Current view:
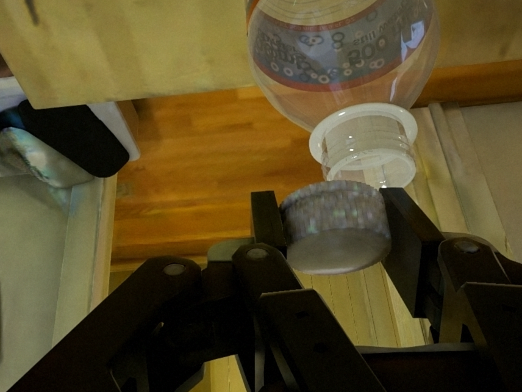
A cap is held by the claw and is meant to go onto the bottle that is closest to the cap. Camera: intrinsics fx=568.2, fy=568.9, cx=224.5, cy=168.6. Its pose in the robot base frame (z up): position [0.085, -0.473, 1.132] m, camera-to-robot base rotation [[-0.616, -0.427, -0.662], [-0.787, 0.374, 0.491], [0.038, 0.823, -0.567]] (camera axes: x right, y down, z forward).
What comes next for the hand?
Shift the cap 13.1 mm right and 2.0 mm to the near side. Then slide it straight on.

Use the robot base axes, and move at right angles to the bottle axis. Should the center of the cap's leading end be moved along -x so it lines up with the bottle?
yes

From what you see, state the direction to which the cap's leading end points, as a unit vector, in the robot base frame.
[-0.01, 0.00, -1.00]

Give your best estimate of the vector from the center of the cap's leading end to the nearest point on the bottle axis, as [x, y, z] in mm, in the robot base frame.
[-3.1, -12.9, 0.0]
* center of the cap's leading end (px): [329, 208]
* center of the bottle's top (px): [371, 178]
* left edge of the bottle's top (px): [327, 186]
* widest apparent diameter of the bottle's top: 90 px
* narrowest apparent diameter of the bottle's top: 46 px
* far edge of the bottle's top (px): [374, 199]
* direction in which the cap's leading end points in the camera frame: [-0.04, -0.82, 0.57]
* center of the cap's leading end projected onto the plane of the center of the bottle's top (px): [326, 189]
